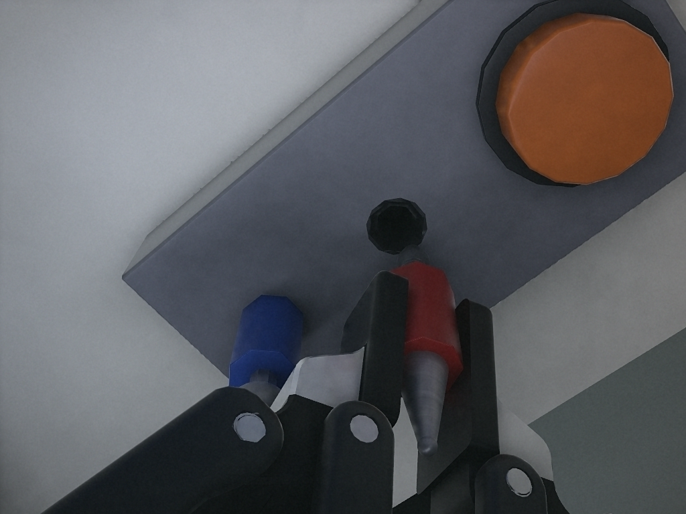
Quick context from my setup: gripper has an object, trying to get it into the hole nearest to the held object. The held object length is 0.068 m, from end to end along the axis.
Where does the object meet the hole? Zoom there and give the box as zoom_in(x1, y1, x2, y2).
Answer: zoom_in(330, 190, 480, 340)
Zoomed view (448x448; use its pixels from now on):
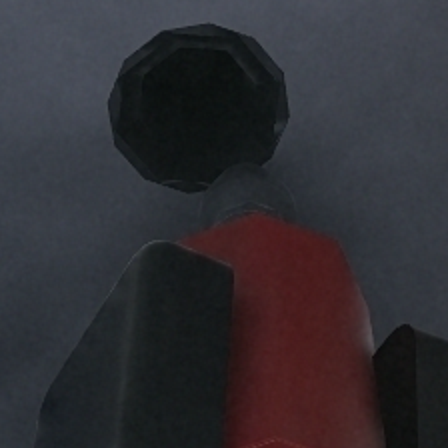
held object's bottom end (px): (245, 186)
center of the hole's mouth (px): (198, 109)
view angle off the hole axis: 21.8°
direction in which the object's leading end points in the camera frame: [0.04, -0.52, 0.86]
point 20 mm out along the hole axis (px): (219, 205)
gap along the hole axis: 3.1 mm
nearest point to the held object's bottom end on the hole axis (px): (201, 122)
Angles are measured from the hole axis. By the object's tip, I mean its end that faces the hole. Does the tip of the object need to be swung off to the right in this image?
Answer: No.
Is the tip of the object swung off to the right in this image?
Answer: Yes.
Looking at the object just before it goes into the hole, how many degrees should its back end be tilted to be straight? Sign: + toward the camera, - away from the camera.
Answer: +6.5°
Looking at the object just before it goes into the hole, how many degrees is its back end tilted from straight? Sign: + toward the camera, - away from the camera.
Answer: -6.5°
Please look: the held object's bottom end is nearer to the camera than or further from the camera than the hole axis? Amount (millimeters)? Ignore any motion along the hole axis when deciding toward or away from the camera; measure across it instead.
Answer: 6.6 mm further
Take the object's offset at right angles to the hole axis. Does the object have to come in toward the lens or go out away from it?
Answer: in
